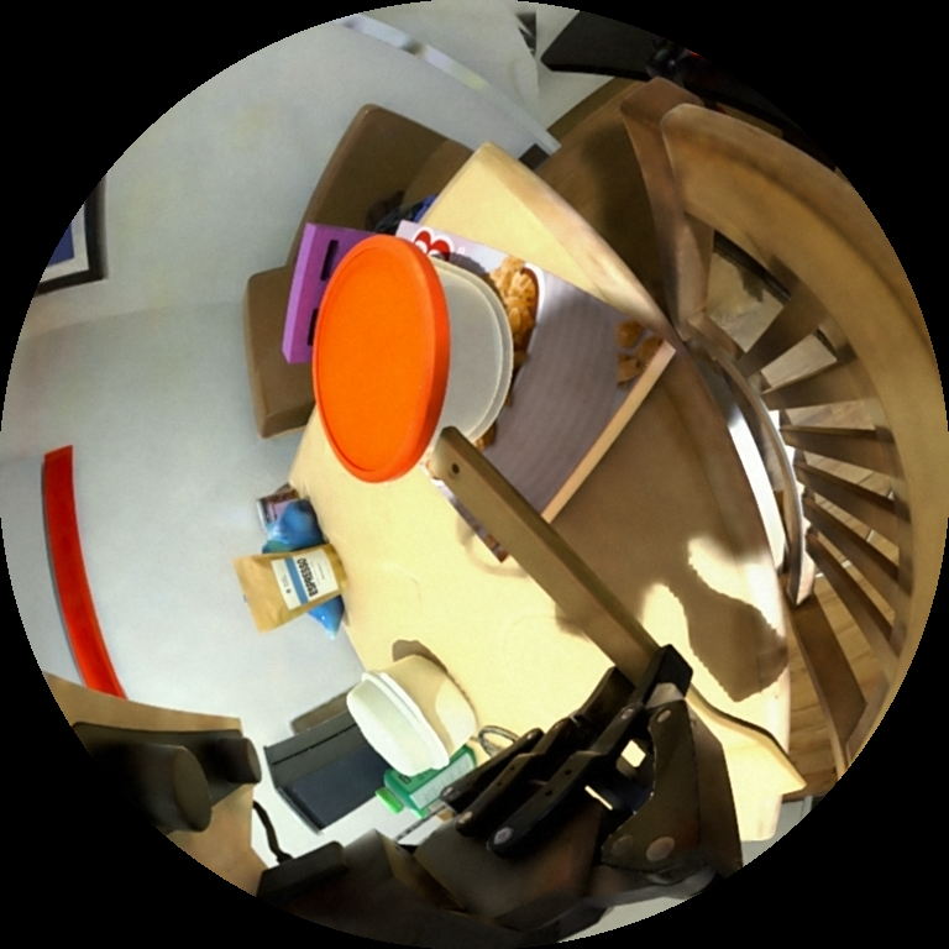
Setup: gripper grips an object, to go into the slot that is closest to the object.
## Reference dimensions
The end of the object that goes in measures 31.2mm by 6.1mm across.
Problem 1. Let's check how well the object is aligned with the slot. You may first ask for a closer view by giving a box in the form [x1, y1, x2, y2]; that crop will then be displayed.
[220, 210, 660, 650]
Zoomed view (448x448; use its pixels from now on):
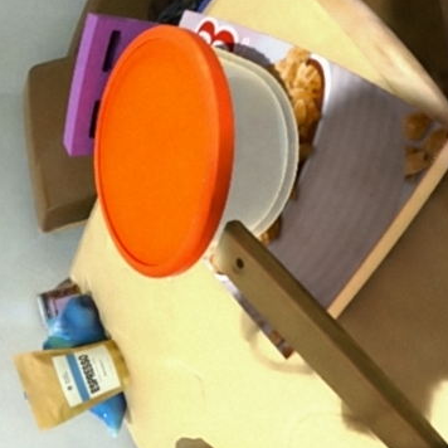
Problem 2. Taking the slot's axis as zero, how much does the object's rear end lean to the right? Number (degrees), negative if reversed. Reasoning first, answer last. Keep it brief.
Leading end at [222, 239]
50 mm back along its center line: [286, 310]
If it were straight, that would be at [284, 311]
The difference has a component of 2.7 px to the right
At about 2.16 px/mm, that's 2.7 / 2.16 = 1.2 mm
Its rear end leans asin(1.2 / 50) = 1° that way, so its leading end points to the left
So: 1
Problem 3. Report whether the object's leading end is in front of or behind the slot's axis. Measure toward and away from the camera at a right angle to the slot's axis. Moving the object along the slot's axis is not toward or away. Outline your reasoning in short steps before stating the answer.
Leading end at [222, 239], slot at [96, 119]
Gap along the axis ≈ 164.7 mm
Pushed straight in, it lands at [114, 111]
Its miss has a component of 5.2 px away from the viewer
Scale that way ≈ 0.99 px/mm
Offset = 5.2 / 0.99 = 5.3 mm
So: behind
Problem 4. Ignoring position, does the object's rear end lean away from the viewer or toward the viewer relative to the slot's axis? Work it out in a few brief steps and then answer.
If it were straight, the object would be seen about 59° from end-on
It's seen about 61° from end-on
Its rear end leans 61 - 59 = 2° away from the viewer, so its leading end points toward the viewer
So: away
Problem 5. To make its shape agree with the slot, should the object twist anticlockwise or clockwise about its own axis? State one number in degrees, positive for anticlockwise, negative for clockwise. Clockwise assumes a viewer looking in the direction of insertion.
-3
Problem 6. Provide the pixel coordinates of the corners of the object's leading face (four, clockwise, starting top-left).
[227, 219], [235, 217], [219, 257], [211, 260]
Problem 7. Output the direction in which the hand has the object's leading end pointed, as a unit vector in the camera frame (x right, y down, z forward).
[-0.63, -0.69, 0.36]
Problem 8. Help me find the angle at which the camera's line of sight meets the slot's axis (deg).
30
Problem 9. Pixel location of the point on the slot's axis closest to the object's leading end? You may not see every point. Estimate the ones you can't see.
[195, 254]
